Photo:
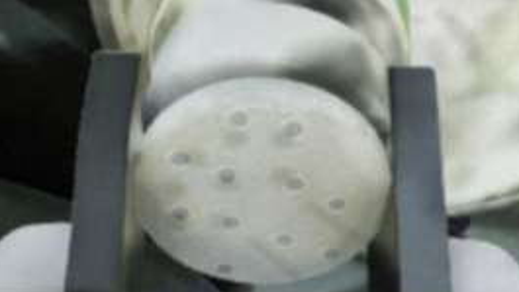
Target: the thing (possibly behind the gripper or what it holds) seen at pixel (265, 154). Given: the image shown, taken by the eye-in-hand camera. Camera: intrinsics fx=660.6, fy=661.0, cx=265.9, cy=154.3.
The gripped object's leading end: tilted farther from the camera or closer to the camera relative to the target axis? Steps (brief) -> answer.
If it were straight, the gripped object would be seen about 54° from end-on
It's seen about 42° from end-on
Its back end leans 54 - 42 = 12° closer to the camera, so its leading end points farther from the camera
=> farther
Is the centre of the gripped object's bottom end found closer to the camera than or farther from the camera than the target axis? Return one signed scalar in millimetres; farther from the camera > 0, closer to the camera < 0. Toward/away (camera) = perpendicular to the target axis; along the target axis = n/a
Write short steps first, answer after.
Leading end at (261, 180), target at (265, 154)
Gap along the axis ≈ 4.9 mm
Pushed straight on, it lands at (265, 156)
Its miss has a component of 1.8 px farther from the camera
Scale that way ≈ 3.93 px/mm
Offset = 1.8 / 3.93 = 0.5 mm
=> +0.5
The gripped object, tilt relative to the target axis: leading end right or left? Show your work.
Leading end at (261, 180)
10 mm back along its center line: (260, 227)
If it were straight, that would be at (253, 235)
The difference has a component of 5.7 px right
At about 6.94 px/mm, that's 5.7 / 6.94 = 0.8 mm
Its back end leans asin(0.8 / 10) = 5° that way, so its leading end points left
=> left
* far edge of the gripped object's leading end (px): (251, 263)
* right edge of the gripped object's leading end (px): (385, 191)
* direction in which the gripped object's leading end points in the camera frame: [0.01, -0.64, 0.77]
